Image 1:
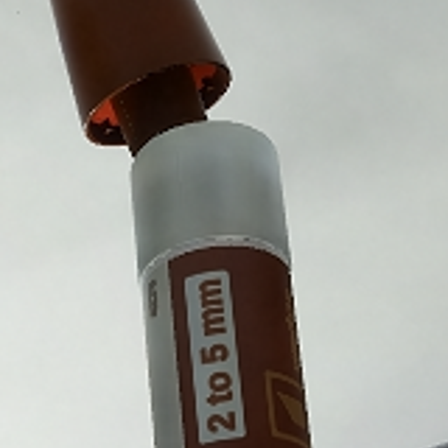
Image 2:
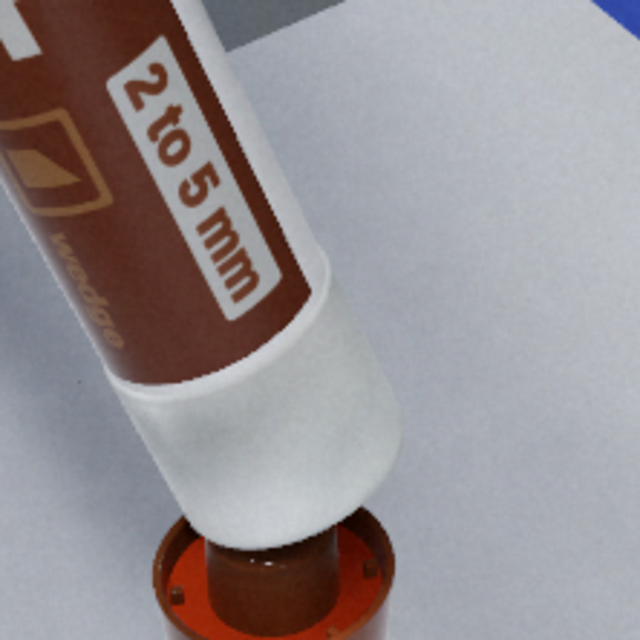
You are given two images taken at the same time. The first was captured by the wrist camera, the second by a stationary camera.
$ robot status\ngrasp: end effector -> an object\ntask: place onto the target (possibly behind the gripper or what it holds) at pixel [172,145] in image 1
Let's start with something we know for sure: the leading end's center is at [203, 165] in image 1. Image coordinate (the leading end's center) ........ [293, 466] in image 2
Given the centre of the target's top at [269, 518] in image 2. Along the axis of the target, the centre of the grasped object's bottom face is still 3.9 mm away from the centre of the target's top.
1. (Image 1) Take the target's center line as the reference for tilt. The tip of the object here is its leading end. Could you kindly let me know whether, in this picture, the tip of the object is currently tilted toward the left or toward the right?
The tip is tilted toward the right.
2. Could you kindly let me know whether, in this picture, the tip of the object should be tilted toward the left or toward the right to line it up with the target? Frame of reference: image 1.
The tip should be tilted toward the left.
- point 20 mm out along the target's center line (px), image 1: [228, 294]
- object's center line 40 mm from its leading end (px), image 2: [72, 42]
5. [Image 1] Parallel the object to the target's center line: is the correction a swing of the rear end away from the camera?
yes
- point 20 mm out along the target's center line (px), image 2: [256, 322]
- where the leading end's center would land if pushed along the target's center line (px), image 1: [192, 136]
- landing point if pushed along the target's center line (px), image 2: [295, 502]
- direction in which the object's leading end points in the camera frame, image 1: [-0.04, -0.93, 0.37]
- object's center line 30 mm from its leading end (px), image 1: [226, 386]
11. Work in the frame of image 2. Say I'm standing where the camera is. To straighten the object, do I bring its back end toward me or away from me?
Toward
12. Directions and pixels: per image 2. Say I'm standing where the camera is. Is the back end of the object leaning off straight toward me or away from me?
Away
